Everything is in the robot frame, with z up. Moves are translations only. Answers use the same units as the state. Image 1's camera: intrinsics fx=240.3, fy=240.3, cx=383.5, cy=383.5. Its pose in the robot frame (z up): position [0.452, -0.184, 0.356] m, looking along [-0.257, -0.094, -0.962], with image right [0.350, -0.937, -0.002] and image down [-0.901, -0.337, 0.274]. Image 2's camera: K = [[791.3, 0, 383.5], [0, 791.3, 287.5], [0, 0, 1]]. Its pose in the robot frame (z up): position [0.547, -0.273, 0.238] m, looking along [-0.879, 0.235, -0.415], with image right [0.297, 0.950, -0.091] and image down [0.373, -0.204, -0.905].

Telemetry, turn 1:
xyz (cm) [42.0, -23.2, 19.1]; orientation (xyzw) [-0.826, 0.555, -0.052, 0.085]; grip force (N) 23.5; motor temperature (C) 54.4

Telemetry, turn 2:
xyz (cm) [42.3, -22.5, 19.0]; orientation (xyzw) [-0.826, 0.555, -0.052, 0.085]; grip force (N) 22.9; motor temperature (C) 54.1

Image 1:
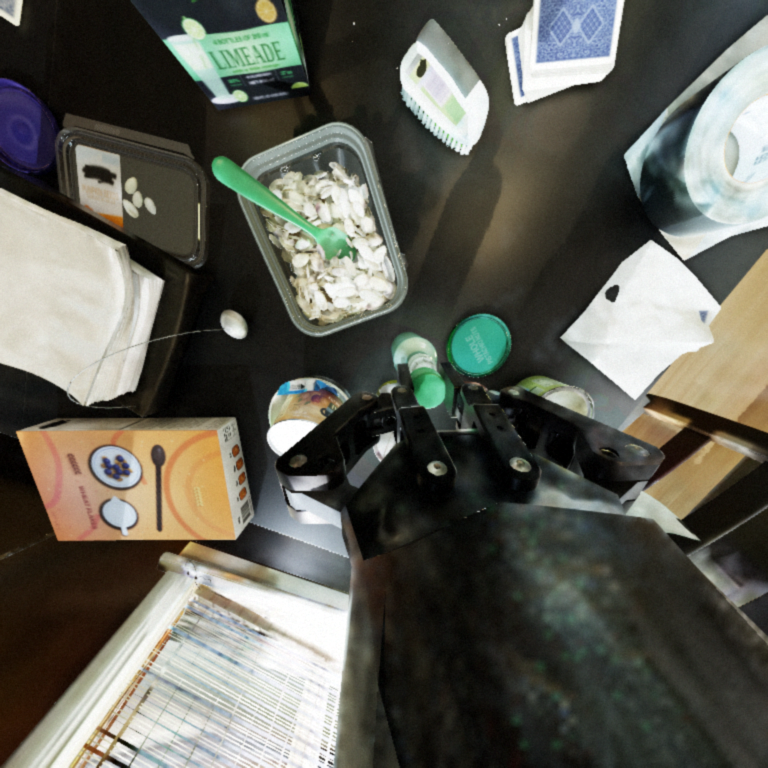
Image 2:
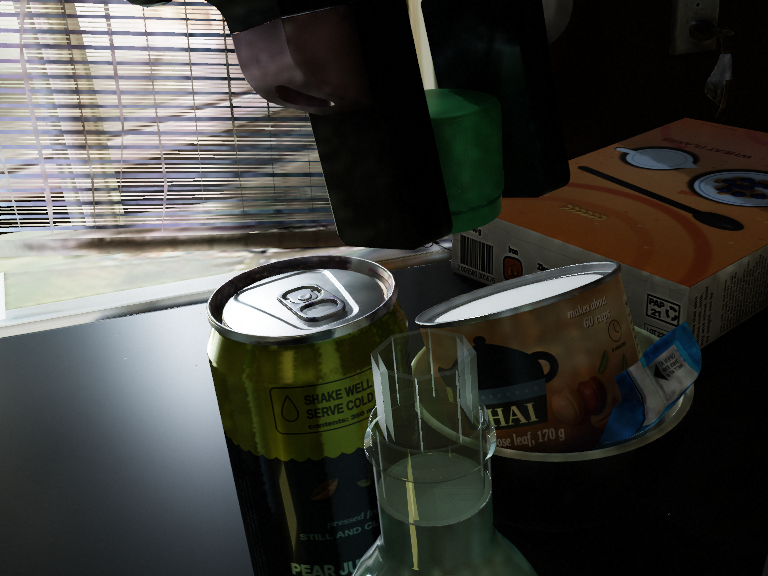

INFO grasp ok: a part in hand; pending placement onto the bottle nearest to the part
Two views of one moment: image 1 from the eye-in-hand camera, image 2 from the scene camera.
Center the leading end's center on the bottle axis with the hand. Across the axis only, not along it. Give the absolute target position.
[42.6, -23.0, 19.0]
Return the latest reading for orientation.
[-0.826, 0.555, -0.052, 0.085]
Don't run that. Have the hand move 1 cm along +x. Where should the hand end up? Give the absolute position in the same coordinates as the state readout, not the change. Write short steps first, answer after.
Now at [42.3, -22.5, 19.0]
Move by [1.0, 0.0, 0.0]
x: 42.3 + 1.0 = 43.3
y: -22.5 + 0.0 = -22.5
z: 19.0 + 0.0 = 19.0
Final answer: [43.3, -22.5, 19.0]
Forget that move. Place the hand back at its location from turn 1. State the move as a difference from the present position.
[-0.3, -0.7, 0.1]
